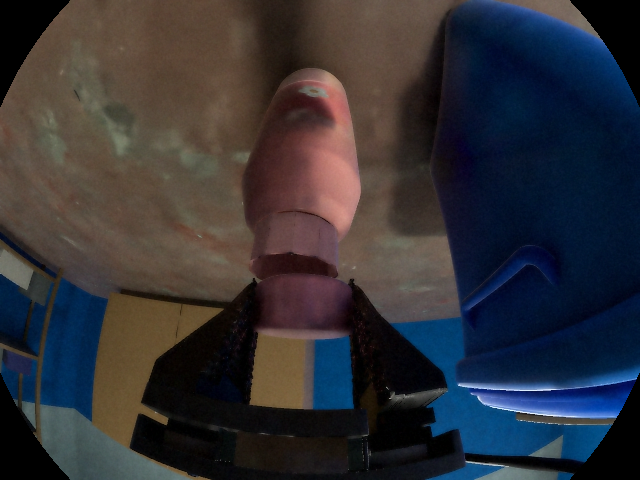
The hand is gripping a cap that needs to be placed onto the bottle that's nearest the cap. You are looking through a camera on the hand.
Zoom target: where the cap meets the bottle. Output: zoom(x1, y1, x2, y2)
zoom(230, 200, 430, 400)
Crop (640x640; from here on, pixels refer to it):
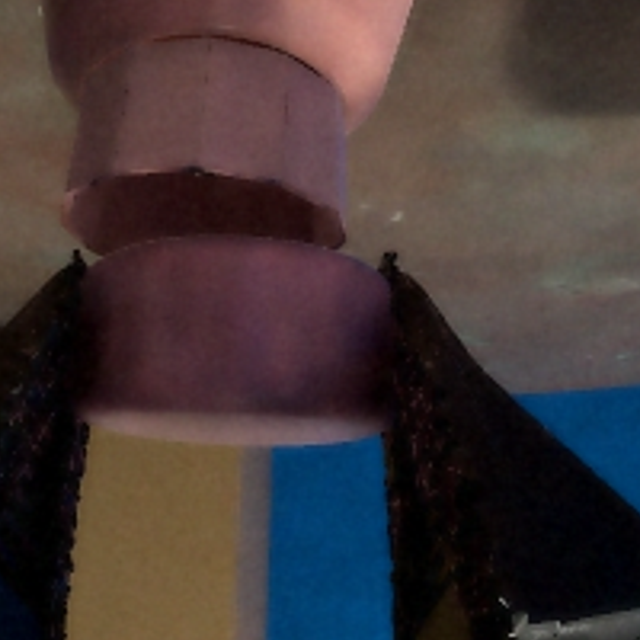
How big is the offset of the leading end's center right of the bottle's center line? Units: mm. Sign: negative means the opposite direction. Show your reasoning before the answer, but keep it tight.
Leading end at (237, 285), bottle at (201, 233)
Gap along the axis ≈ 5.0 mm
Pushed straight on, it lands at (239, 258)
Its miss has a component of 39.2 px right
Scale that way ≈ 5.87 px/mm
Offset = 39.2 / 5.87 = 6.7 mm
Answer: 6.7
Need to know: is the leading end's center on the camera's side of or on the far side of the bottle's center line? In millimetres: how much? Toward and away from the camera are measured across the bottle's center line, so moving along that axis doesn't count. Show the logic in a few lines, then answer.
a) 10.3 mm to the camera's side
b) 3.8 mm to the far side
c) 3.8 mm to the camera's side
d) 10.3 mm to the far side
Leading end at (237, 285), bottle at (201, 233)
Gap along the axis ≈ 5.0 mm
Pushed straight on, it lands at (239, 258)
Its miss has a component of 22.4 px away from the camera
Scale that way ≈ 2.18 px/mm
Offset = 22.4 / 2.18 = 10.3 mm
Answer: d
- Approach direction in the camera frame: [0.02, -0.86, 0.51]
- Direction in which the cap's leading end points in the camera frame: [0.01, -0.87, 0.49]
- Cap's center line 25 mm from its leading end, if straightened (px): (230, 427)
